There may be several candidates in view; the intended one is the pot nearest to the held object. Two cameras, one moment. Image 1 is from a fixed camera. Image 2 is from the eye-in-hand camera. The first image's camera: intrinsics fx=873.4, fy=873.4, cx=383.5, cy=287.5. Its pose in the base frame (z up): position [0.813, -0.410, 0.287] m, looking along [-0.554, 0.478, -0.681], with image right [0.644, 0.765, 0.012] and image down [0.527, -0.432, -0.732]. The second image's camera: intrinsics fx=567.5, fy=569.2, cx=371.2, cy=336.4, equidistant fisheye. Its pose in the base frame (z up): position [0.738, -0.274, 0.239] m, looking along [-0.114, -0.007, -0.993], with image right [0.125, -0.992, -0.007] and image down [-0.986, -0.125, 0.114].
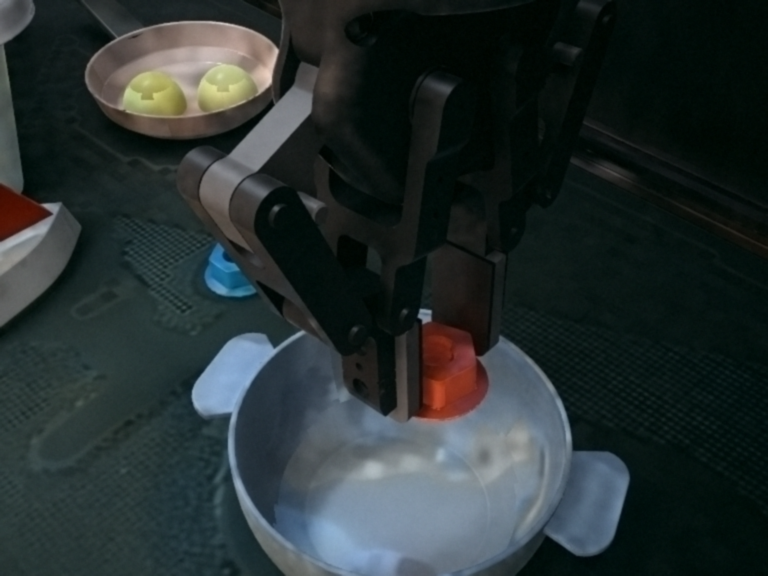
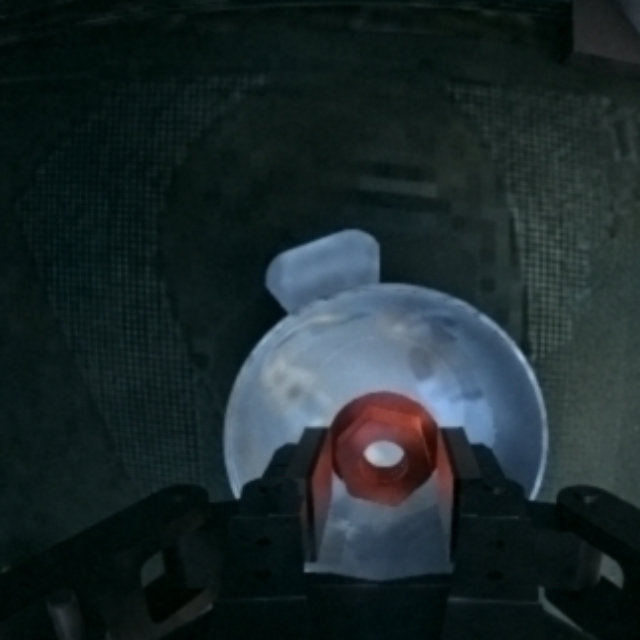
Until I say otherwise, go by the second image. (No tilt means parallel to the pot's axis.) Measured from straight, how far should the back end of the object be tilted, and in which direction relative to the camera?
4°, toward the camera

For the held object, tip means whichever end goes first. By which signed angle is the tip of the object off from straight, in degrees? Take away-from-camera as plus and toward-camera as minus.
-4°

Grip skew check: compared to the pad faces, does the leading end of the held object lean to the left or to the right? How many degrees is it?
0°

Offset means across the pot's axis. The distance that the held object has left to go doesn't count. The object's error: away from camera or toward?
Toward the camera.

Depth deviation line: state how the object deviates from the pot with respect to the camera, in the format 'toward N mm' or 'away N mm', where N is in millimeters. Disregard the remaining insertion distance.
toward 11.9 mm

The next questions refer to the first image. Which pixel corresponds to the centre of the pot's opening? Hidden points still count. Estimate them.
x=400, y=425

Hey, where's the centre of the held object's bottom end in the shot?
x=434, y=381

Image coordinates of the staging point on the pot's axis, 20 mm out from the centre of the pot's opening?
x=401, y=386

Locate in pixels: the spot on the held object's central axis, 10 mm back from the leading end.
x=434, y=357

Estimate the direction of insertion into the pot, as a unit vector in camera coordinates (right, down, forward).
[-0.01, 0.73, 0.68]

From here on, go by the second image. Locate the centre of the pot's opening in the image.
x=386, y=452

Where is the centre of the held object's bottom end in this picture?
x=384, y=446

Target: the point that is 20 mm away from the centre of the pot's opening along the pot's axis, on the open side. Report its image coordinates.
x=387, y=471

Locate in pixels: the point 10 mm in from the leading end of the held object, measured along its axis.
x=383, y=459

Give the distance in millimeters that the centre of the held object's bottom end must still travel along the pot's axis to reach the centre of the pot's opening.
31.0 mm

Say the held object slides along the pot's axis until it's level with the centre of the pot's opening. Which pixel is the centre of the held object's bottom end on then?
x=382, y=418

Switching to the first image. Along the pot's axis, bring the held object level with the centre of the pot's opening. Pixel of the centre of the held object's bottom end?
x=429, y=442
